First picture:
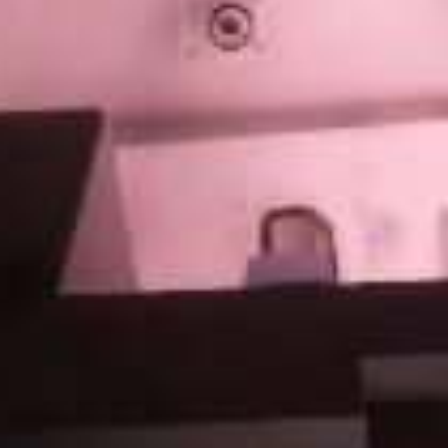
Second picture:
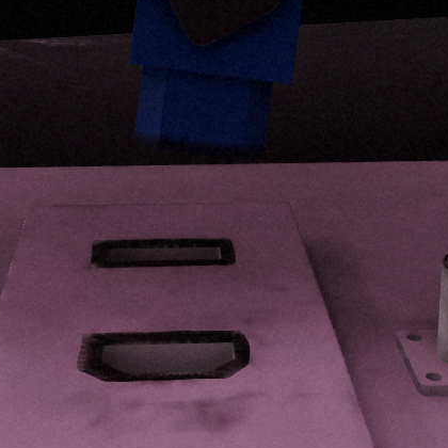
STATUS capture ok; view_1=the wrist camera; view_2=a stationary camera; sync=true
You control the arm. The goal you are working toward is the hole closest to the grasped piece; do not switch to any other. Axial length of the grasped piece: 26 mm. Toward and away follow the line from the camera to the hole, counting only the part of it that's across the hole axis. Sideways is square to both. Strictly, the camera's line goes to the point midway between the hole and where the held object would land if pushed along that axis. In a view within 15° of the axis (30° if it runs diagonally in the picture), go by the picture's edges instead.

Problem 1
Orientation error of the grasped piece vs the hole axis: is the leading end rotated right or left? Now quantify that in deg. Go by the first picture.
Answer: Right, 3.9°

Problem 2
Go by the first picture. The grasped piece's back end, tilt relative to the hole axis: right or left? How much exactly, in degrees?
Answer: Left, 3.9°

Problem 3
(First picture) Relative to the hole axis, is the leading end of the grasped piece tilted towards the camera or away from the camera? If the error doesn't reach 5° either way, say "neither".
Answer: Away

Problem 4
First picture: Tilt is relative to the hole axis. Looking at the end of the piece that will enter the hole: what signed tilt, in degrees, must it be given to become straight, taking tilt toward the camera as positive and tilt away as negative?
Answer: 10.0°

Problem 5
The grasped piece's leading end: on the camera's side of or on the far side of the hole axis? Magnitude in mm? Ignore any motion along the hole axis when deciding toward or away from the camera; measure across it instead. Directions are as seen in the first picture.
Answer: Camera's side, 6 mm

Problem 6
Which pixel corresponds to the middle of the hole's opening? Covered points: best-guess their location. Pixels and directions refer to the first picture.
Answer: (300, 272)

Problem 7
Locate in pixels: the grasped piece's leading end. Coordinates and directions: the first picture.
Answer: (289, 315)

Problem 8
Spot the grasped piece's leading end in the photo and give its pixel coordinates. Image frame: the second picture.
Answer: (197, 148)

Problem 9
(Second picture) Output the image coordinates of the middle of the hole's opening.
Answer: (168, 355)

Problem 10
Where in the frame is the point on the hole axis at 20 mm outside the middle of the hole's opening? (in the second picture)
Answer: (166, 217)

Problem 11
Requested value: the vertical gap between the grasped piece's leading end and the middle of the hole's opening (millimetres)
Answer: 28 mm

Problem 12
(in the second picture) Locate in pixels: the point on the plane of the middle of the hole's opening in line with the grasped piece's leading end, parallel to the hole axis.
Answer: (198, 334)

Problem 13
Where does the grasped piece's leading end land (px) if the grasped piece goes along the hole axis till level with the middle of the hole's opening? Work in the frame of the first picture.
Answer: (265, 249)
